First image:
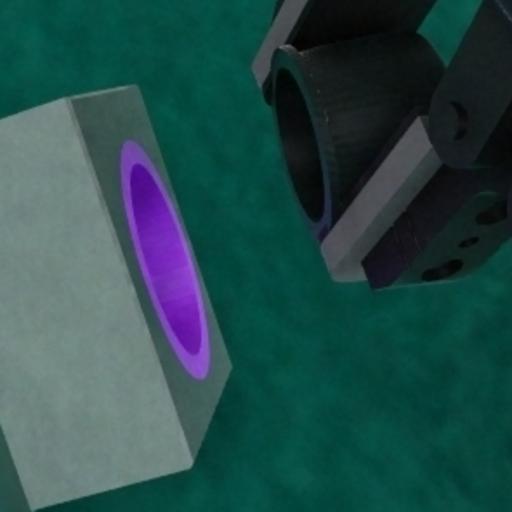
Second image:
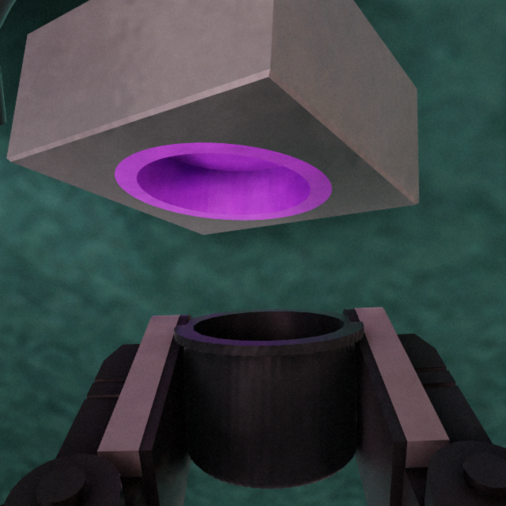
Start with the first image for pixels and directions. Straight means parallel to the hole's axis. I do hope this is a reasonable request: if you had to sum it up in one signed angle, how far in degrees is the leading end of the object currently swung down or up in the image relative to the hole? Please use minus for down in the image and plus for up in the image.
+4°
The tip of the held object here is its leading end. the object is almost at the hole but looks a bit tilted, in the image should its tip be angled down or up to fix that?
its tip should be angled down.
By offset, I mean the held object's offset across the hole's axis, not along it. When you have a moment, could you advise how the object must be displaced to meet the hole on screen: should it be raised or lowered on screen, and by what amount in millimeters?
Lowered, 11.0 mm
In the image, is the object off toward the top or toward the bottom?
Top
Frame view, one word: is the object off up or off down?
up
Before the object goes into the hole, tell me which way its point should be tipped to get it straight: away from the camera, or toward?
Away
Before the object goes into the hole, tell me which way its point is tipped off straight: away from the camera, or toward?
Toward
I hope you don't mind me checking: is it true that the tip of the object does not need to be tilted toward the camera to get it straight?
Yes
